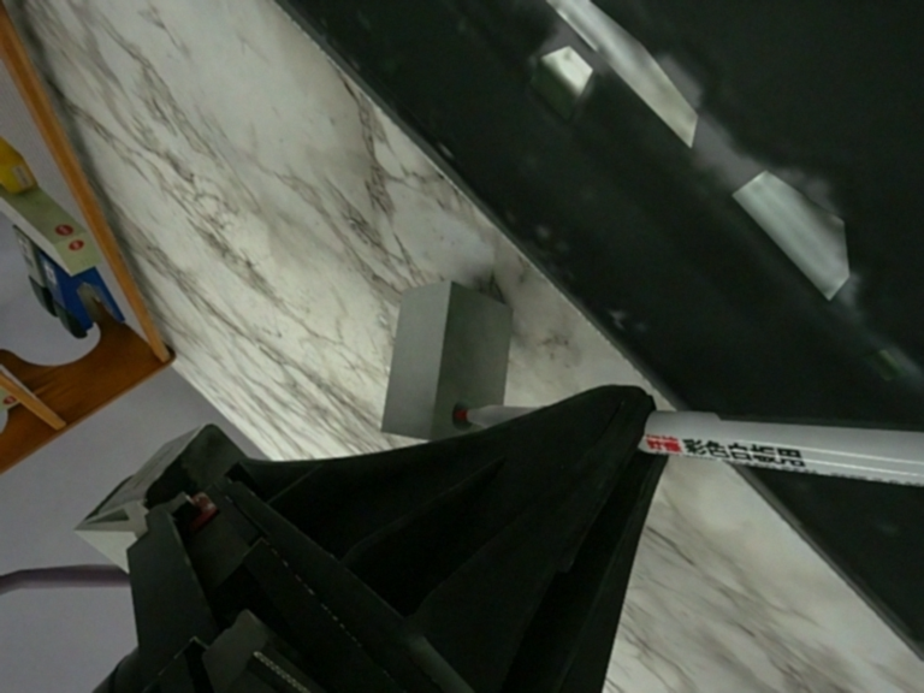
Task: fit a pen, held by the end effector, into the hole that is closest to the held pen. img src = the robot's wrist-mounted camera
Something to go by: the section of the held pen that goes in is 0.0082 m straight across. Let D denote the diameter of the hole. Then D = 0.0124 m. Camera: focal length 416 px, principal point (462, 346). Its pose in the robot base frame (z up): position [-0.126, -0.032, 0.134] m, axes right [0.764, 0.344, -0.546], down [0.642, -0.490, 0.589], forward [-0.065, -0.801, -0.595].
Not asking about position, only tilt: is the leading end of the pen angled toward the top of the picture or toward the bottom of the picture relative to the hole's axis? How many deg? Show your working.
Leading end at (456, 414)
50 mm back along its center line: (582, 425)
If it were straight, that would be at (582, 428)
The difference has a component of 3.3 px toward the top of the picture
At about 3.58 px/mm, that's 3.3 / 3.58 = 0.9 mm
Its rear end leans asin(0.9 / 50) = 1° that way, so its leading end points toward the bottom of the picture
Final answer: Down, 1°
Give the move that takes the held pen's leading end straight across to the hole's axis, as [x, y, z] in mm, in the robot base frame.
[4.8, -3.4, -5.5]
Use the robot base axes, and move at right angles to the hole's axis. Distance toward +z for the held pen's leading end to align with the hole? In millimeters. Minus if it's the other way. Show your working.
Move toward the bottom of the picture ≈ 0.0 mm, along [0.56, -0.39, 0.73]
Move further from the camera ≈ 8.0 mm, along [0.60, -0.42, -0.68]
z: 0.0 × 0.73 + 8.0 × -0.68 = -5.4 mm
Final answer: -5.4
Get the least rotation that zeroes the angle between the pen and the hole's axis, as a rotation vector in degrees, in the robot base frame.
[1, -1, -1]
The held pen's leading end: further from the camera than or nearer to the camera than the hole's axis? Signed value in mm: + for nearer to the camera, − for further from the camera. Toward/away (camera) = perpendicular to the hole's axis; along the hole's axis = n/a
8.0
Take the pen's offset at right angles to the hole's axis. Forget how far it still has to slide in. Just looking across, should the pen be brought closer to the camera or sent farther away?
farther away
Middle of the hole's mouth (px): (463, 415)
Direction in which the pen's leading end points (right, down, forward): [-0.72, 0.05, 0.69]
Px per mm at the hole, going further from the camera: 1.8
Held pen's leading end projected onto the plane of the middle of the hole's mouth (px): (448, 413)
